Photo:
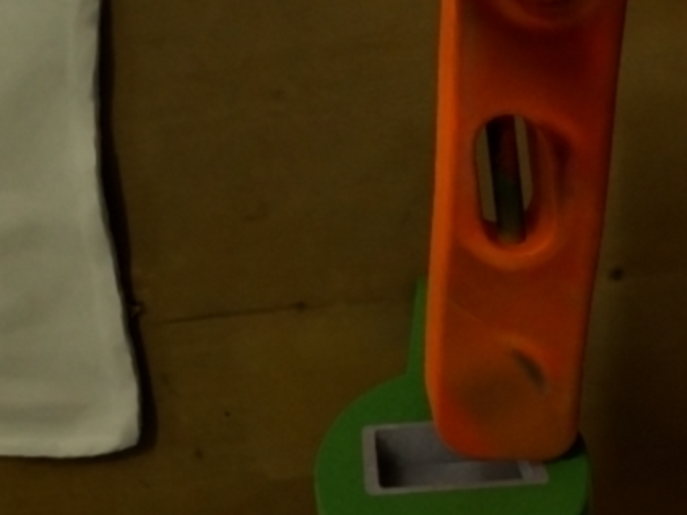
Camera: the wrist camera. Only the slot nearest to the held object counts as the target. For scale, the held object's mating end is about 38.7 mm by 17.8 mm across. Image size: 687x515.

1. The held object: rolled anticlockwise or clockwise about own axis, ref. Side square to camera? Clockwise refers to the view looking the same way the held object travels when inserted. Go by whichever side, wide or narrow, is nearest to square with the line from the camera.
anticlockwise

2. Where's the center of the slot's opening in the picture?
[449, 452]

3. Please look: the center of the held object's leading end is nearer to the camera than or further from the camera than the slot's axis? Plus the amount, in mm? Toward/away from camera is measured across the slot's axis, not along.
2.0 mm further

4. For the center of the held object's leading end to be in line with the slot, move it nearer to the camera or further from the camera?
nearer

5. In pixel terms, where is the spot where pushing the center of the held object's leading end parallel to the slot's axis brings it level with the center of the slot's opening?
[496, 444]

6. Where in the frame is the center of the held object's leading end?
[495, 437]

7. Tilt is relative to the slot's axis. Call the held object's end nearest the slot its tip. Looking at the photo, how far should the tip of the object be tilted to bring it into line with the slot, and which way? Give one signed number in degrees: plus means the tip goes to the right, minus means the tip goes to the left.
8°

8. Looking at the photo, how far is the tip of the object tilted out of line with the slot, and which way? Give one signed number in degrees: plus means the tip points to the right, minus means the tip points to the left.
-8°

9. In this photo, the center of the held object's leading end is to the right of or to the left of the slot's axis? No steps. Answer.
right

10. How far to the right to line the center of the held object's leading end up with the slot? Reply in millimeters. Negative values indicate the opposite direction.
-12.7

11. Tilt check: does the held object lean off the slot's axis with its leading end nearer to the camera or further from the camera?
further

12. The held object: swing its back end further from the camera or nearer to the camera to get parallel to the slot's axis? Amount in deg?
2° further

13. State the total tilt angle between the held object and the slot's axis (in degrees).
9
